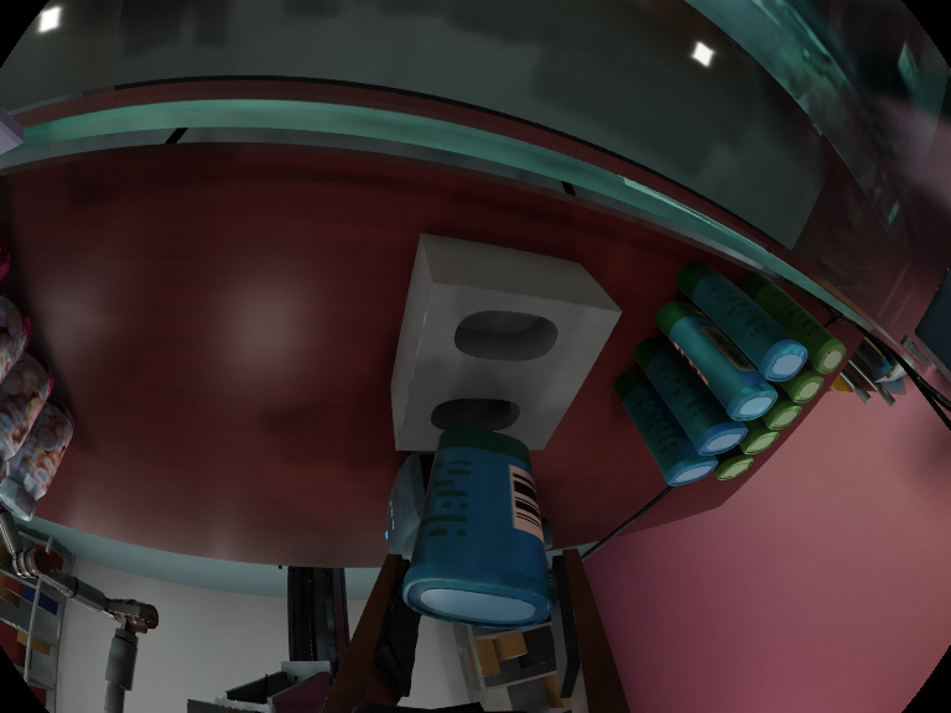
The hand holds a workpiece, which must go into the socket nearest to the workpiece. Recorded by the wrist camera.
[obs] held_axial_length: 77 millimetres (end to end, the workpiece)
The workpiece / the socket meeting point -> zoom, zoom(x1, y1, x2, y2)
zoom(370, 390, 680, 700)
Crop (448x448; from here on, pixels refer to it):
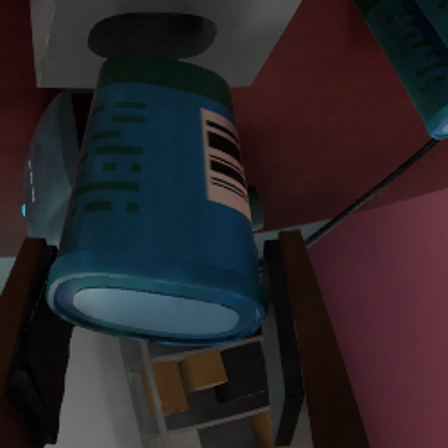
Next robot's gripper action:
Swing the workpiece's back end 8.9° to the right and 24.8° further from the camera, pivoting on its leading end. Move the workpiece 1.3 mm to the right and 5.8 mm nearer to the camera. Then push it straight in.
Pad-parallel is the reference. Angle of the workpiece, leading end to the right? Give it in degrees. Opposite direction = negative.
-0.8
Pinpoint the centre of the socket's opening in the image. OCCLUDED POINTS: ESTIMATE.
[154, 38]
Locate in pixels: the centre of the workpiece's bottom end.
[164, 89]
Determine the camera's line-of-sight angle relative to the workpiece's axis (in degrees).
32.6°
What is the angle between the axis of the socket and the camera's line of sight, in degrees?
50.8°
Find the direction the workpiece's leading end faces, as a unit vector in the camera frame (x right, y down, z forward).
[0.03, -0.31, 0.95]
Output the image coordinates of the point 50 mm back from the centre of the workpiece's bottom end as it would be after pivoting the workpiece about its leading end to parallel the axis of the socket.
[209, 250]
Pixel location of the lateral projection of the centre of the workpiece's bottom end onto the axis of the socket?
[165, 77]
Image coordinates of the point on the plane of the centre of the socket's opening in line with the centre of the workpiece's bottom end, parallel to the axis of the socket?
[153, 50]
